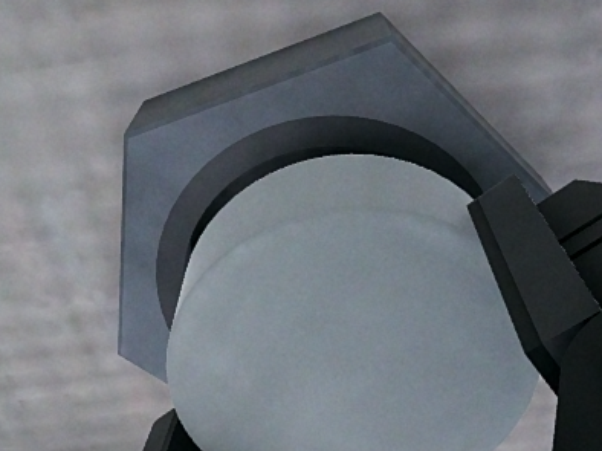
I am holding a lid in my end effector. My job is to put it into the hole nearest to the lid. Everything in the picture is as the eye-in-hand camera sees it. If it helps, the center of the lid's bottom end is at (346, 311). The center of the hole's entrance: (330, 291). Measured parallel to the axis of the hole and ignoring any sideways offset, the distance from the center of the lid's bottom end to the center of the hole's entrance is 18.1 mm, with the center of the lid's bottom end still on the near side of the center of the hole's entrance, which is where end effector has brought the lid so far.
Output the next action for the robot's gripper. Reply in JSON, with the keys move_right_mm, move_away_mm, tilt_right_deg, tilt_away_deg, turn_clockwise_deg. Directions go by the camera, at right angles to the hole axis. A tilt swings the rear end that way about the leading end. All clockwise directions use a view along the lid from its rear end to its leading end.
{"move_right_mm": -2.4, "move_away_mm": 7.0, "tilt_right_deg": 0, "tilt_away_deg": -1, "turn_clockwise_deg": 0}
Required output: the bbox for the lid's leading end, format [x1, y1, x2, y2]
[184, 151, 509, 429]
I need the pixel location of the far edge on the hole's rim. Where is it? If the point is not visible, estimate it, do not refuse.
(341, 402)
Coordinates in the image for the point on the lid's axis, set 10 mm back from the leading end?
(350, 349)
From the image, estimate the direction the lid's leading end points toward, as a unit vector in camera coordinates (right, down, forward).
[-0.02, -0.62, 0.79]
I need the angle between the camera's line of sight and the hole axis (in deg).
31
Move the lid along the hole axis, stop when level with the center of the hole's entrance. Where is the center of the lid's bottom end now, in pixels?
(340, 255)
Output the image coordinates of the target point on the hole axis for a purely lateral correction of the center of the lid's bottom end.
(334, 348)
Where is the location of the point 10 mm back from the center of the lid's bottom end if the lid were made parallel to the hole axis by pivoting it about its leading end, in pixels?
(350, 348)
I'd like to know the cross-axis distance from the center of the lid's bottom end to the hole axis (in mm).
7.4
